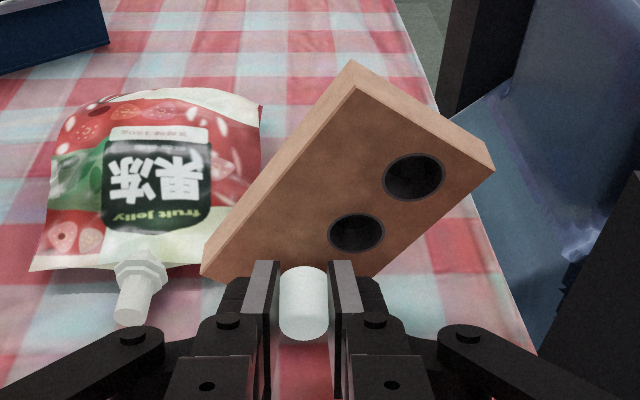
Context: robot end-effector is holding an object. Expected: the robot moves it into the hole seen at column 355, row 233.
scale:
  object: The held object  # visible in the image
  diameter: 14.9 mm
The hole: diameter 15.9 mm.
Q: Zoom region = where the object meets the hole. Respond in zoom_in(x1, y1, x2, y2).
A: zoom_in(160, 120, 440, 400)
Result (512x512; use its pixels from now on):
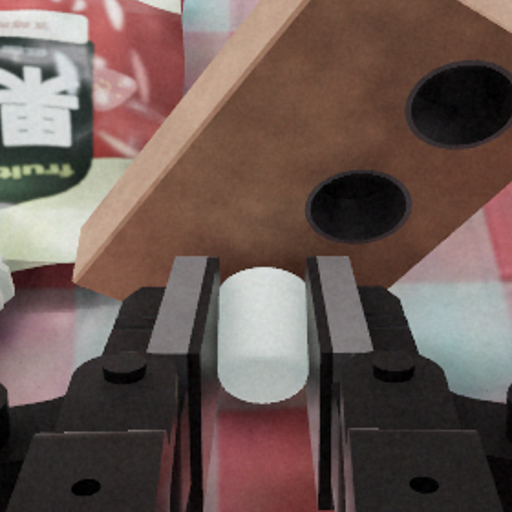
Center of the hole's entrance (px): (358, 208)
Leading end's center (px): (264, 296)
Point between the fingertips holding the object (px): (262, 332)
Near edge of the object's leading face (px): (260, 266)
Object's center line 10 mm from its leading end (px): (263, 347)
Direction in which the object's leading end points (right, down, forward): [-0.01, -0.68, 0.73]
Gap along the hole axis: 12.5 mm
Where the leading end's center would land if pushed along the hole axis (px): (263, 238)
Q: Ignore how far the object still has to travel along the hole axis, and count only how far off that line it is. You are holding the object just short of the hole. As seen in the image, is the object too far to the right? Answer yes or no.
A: No
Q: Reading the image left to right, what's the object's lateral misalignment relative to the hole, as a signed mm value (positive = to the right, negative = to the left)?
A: -16.3 mm
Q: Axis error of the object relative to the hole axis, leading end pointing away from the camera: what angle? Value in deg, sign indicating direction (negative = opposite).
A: 0
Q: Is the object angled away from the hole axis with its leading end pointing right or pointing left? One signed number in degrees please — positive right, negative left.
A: 1
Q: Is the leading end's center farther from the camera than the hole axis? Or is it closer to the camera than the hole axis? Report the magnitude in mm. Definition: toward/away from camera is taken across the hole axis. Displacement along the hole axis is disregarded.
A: 6.0 mm farther
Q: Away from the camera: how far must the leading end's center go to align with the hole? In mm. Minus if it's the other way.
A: -6.0
